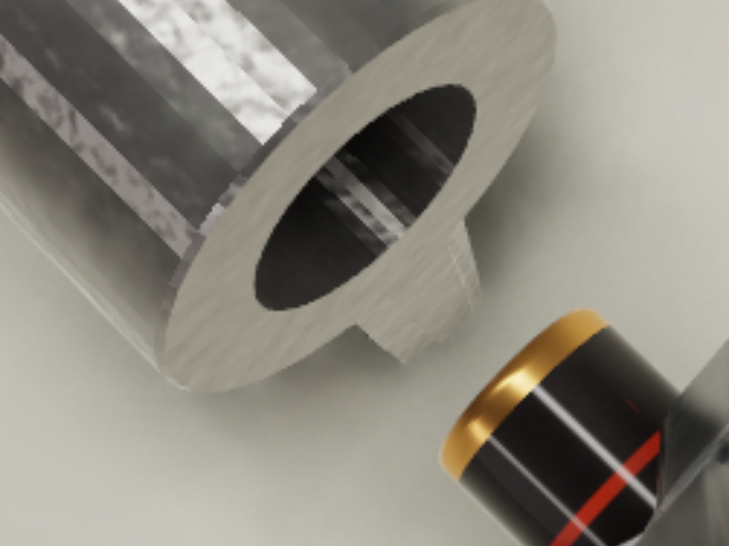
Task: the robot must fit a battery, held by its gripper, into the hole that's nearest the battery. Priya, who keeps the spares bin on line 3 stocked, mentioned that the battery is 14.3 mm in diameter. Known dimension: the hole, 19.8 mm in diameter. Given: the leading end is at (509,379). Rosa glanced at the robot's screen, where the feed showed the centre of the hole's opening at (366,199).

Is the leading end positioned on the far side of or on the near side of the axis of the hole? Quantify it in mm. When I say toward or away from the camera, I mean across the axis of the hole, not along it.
near side, 2 mm

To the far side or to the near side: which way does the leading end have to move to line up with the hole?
far side

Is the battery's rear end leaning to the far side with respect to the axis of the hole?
yes

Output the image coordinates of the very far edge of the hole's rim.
(402,235)

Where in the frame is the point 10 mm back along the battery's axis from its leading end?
(622,489)

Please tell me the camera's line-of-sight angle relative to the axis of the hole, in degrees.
70°

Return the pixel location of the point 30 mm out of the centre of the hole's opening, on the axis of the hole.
(690,516)

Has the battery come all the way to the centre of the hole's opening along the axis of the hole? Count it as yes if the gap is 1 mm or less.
no

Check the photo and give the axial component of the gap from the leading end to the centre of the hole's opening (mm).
16 mm

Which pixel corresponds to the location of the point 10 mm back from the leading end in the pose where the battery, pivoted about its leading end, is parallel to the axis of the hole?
(619,488)

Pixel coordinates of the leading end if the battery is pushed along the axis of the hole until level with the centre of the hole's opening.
(339,212)

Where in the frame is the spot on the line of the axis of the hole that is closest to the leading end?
(535,365)
